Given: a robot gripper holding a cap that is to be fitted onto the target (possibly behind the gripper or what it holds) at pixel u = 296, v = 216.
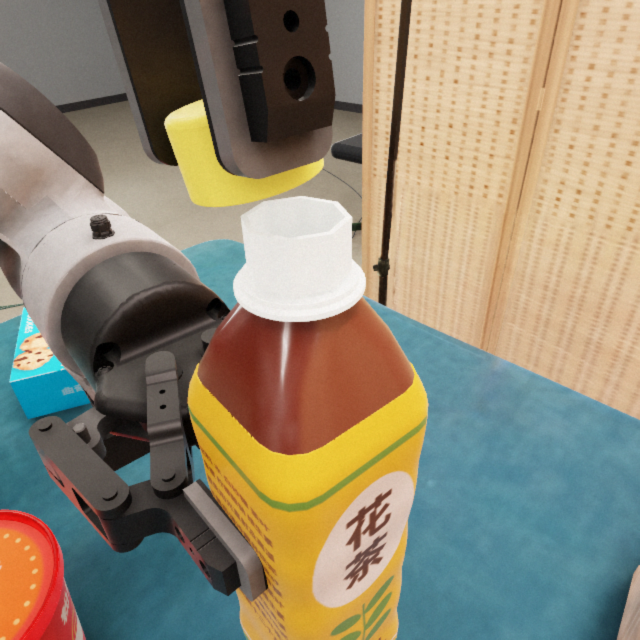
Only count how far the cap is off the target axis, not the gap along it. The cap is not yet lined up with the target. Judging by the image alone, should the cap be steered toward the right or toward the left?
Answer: Toward the right
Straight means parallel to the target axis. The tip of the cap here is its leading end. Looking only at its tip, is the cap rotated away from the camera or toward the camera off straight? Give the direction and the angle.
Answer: Toward the camera, 3°
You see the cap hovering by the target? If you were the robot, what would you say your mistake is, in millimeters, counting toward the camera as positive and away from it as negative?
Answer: -3.6 mm
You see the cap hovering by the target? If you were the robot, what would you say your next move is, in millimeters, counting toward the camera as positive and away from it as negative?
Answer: +3.6 mm
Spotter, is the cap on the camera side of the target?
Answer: No
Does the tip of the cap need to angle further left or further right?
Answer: Further left
